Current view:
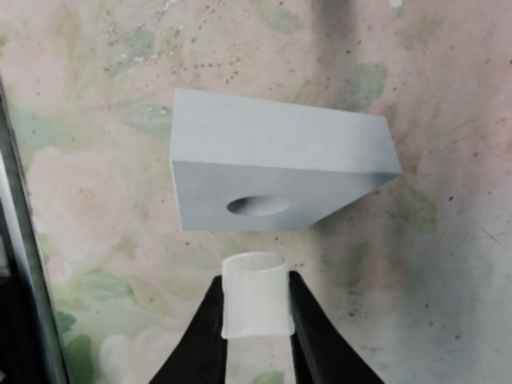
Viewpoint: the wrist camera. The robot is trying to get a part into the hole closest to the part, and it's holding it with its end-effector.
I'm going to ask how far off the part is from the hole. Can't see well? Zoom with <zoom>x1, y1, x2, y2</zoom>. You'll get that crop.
<zoom>130, 164, 350, 384</zoom>
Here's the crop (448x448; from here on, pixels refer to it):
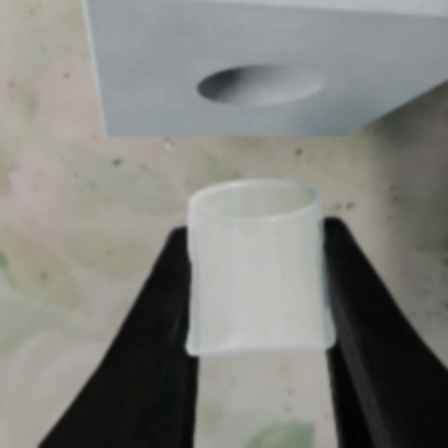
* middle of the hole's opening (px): (261, 87)
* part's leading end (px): (254, 200)
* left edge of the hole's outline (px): (197, 91)
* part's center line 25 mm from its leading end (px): (261, 349)
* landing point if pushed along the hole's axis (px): (248, 82)
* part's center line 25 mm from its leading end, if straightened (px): (262, 346)

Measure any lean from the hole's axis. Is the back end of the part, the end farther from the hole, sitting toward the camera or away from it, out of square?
Toward the camera

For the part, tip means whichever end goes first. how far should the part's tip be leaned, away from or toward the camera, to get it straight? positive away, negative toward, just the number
-12°

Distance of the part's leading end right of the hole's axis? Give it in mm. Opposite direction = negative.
-2.8

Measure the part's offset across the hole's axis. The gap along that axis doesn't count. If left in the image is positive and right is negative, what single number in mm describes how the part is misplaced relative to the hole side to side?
+2.8 mm

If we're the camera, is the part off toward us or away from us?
toward us

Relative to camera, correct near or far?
Far
